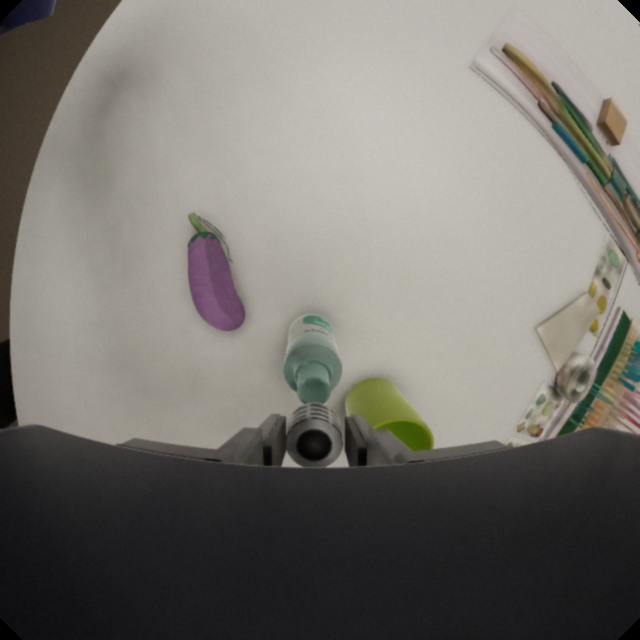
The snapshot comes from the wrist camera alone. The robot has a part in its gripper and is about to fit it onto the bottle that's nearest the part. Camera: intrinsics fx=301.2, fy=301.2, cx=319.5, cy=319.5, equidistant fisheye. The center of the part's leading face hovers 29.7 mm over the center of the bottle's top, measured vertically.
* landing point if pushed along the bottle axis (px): [313, 399]
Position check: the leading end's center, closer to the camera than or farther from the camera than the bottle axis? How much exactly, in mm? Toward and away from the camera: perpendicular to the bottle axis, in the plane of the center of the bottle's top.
farther, 4.8 mm
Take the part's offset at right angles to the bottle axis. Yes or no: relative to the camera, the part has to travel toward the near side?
Yes
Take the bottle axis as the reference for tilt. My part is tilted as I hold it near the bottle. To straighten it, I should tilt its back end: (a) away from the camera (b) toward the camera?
a
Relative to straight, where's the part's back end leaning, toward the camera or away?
It's leaning toward the camera.
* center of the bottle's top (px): [313, 392]
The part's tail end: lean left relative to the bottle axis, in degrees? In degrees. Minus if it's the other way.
1
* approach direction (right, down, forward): [-0.04, -0.26, 0.97]
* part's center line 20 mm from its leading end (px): [314, 442]
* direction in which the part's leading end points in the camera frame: [-0.02, 0.00, 1.00]
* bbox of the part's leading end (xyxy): [287, 402, 340, 451]
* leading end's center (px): [314, 427]
